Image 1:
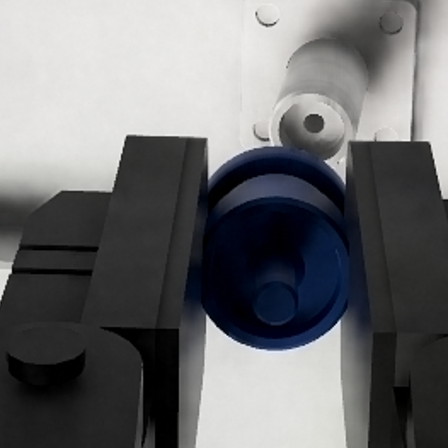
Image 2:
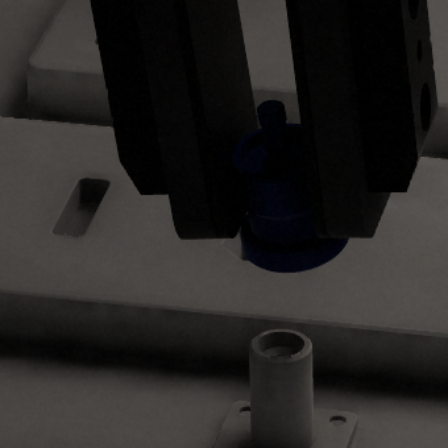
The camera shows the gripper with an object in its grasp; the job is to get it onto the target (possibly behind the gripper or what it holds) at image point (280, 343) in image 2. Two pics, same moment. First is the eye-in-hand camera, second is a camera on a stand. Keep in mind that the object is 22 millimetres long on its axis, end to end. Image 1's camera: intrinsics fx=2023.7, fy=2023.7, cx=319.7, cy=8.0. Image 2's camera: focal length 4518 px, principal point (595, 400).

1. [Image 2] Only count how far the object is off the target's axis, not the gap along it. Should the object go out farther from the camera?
No
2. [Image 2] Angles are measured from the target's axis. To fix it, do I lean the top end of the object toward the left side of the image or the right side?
Right side
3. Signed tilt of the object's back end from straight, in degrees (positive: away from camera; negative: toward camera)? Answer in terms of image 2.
-6°
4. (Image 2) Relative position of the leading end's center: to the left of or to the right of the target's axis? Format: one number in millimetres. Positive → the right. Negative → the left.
2
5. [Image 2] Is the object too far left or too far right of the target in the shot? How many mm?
Right, 2 mm
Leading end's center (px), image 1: (275, 222)
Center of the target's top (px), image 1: (311, 132)
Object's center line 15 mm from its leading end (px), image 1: (275, 277)
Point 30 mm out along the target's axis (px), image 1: (272, 270)
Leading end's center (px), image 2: (296, 242)
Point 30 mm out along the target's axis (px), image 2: (277, 143)
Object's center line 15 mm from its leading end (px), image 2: (278, 148)
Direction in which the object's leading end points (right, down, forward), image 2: [0.12, 0.78, 0.61]
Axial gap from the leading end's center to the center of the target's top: 14 mm
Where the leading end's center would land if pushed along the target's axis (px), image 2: (298, 332)
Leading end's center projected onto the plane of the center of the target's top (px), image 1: (293, 162)
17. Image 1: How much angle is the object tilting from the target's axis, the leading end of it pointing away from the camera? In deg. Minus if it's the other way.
9
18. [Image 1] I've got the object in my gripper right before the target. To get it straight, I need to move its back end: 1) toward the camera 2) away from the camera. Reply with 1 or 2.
2
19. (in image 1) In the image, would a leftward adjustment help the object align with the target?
No
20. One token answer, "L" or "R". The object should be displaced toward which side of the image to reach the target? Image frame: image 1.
R
